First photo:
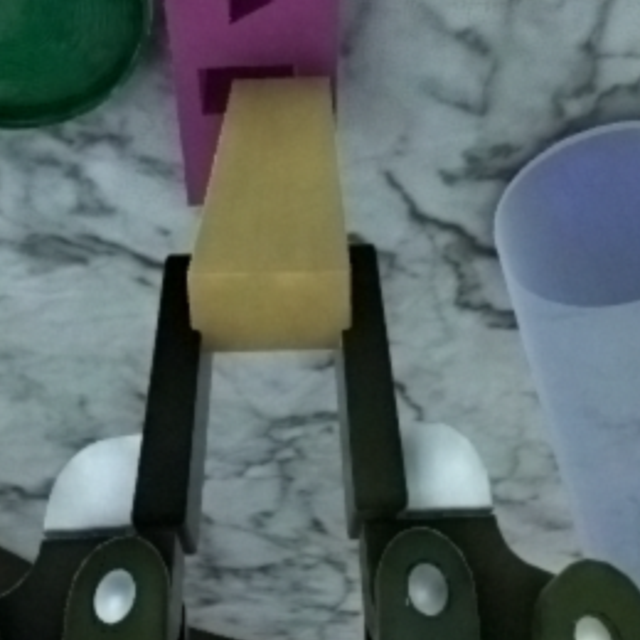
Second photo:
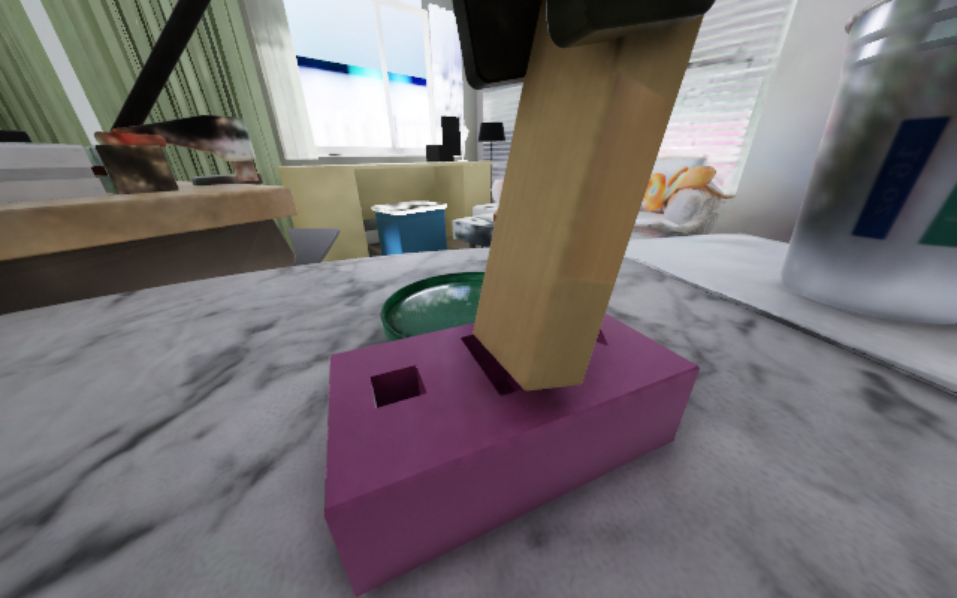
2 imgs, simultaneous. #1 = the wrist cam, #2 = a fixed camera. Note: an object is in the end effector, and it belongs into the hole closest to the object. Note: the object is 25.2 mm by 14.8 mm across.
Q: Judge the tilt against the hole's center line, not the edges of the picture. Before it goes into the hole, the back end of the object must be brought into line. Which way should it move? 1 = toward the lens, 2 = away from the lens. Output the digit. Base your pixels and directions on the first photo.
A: 2
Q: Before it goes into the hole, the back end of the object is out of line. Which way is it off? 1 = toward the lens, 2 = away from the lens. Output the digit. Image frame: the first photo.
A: 1
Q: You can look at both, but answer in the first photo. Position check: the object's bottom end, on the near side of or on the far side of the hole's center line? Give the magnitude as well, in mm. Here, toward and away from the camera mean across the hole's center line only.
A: Far side, 0.3 mm
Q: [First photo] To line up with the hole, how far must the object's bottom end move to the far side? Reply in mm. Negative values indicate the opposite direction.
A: -0.3
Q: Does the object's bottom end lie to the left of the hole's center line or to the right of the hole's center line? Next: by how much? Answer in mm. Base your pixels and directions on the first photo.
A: Right, 8.9 mm
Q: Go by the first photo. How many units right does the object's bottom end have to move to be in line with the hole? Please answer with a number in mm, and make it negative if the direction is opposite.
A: -8.9
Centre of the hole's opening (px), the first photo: [248, 90]
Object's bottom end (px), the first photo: [282, 103]
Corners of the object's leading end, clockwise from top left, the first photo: [232, 78], [329, 75], [330, 127], [235, 129]
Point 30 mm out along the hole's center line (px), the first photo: [246, 172]
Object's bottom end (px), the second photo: [521, 357]
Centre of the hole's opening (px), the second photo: [504, 355]
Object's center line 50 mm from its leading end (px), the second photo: [583, 118]
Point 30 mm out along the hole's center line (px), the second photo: [507, 244]
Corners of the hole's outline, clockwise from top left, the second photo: [460, 337], [507, 326], [559, 376], [500, 396]
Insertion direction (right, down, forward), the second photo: [0.02, 0.91, 0.42]
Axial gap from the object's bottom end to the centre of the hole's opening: 5.4 mm
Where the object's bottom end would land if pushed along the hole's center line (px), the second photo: [520, 375]
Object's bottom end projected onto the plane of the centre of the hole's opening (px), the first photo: [281, 90]
